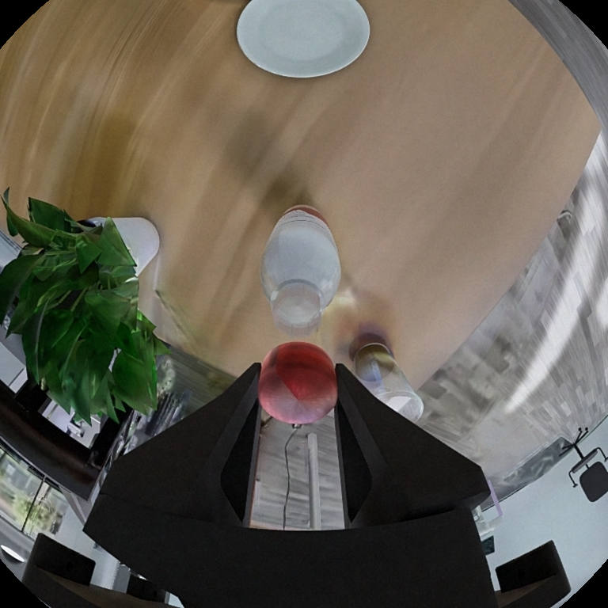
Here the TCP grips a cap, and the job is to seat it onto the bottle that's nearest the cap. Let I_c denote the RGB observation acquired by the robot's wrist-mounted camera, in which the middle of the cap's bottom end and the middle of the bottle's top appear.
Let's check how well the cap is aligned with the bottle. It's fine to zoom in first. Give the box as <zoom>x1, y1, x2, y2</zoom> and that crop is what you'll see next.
<zoom>190, 280, 380, 470</zoom>
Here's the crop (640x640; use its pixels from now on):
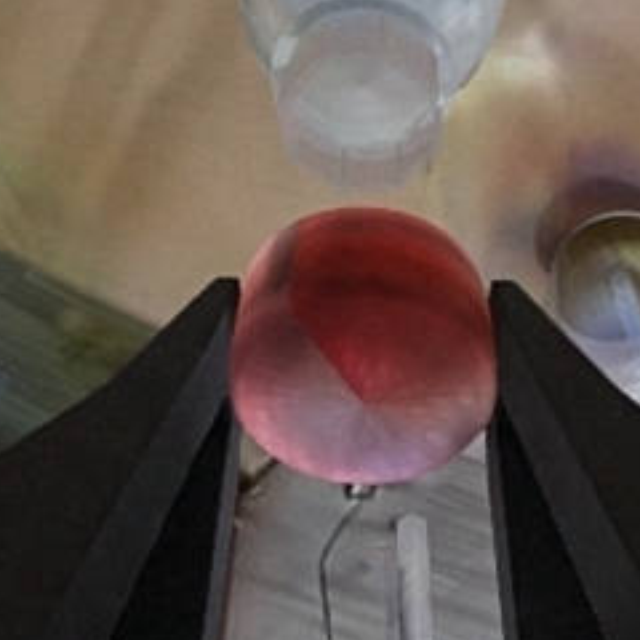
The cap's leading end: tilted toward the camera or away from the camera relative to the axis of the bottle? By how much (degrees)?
away, 3 degrees
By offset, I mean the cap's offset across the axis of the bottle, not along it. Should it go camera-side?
Yes.
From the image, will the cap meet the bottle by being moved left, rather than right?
Yes
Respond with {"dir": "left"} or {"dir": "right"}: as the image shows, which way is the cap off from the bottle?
{"dir": "right"}
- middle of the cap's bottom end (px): (364, 310)
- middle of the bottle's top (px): (360, 126)
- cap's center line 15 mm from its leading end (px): (364, 390)
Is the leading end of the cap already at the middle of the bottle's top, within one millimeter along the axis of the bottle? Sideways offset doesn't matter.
no
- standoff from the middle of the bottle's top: 34.6 mm
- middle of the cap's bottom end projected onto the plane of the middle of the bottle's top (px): (369, 164)
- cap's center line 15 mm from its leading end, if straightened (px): (361, 396)
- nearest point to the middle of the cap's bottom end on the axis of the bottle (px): (352, 269)
